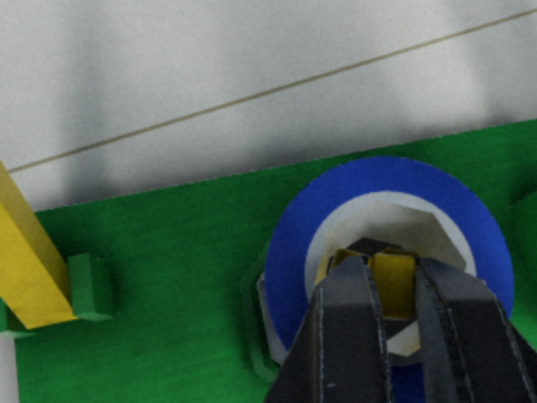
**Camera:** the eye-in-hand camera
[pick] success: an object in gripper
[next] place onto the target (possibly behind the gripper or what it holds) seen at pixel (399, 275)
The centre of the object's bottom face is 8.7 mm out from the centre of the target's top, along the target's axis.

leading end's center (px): (389, 289)
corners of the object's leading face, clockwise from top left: (369, 258), (412, 261), (409, 321), (365, 317)
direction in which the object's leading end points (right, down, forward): [0.01, 0.26, 0.97]
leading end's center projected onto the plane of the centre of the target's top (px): (381, 294)
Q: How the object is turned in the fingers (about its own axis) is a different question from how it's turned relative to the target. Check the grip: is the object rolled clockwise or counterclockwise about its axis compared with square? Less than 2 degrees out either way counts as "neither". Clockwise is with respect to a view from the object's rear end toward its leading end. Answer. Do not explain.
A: clockwise
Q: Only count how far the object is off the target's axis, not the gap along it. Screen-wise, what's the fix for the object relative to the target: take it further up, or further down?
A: Take it further up on the screen.
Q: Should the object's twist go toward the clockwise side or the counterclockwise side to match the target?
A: clockwise
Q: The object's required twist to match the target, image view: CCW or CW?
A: CW
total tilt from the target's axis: 6 degrees
